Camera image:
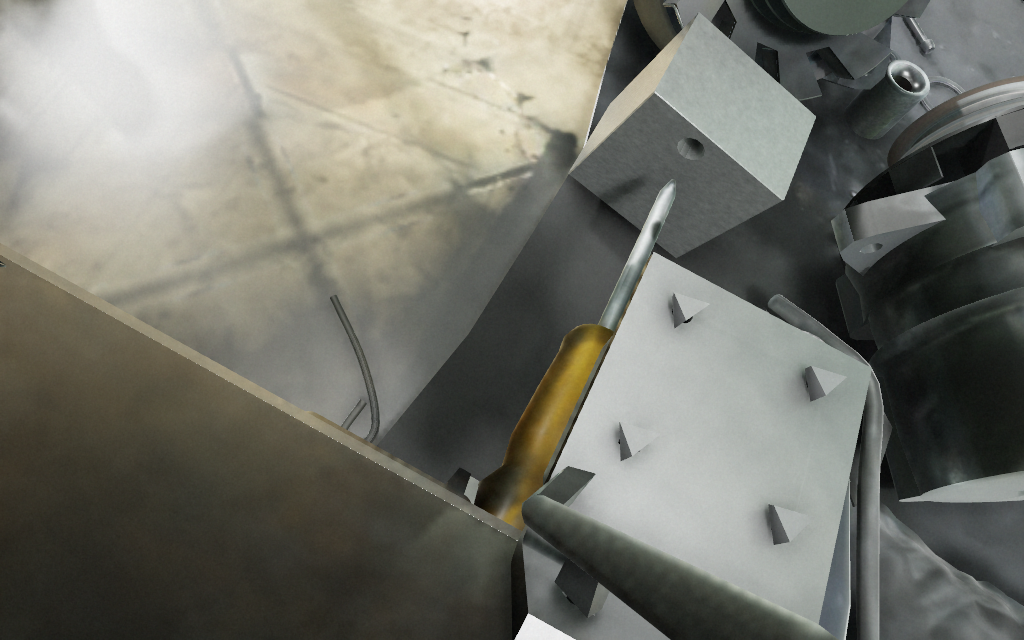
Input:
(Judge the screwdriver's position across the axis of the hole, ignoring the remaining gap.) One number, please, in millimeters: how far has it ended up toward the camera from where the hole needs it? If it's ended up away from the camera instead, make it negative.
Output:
-2 mm

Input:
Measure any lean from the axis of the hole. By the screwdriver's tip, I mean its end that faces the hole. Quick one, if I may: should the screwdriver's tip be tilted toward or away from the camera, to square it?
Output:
Toward
